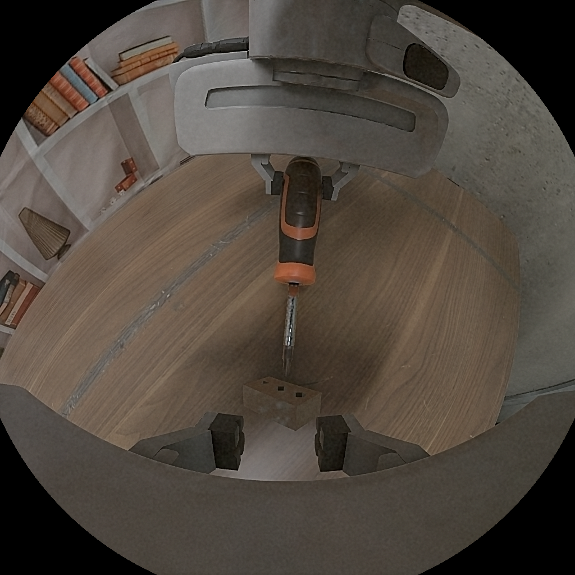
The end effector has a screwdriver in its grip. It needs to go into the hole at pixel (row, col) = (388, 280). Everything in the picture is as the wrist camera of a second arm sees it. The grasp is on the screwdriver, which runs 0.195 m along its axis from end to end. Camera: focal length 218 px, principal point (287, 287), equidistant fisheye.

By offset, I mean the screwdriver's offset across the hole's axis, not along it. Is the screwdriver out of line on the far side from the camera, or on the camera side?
On the far side from the camera, 5.7 mm.

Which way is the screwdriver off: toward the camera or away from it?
Away from the camera, 5.7 mm.

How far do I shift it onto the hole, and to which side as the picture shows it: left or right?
3.5 mm to the left

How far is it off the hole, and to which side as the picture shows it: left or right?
3.5 mm to the right

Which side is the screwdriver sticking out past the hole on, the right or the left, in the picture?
right

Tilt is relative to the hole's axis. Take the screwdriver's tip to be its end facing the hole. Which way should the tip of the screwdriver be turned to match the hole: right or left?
Right

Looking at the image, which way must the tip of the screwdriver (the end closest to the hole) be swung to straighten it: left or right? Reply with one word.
right

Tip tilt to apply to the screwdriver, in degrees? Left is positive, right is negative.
-4°

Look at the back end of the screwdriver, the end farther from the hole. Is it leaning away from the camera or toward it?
Away

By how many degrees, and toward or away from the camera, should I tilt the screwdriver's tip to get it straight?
5 degrees, away from the camera.
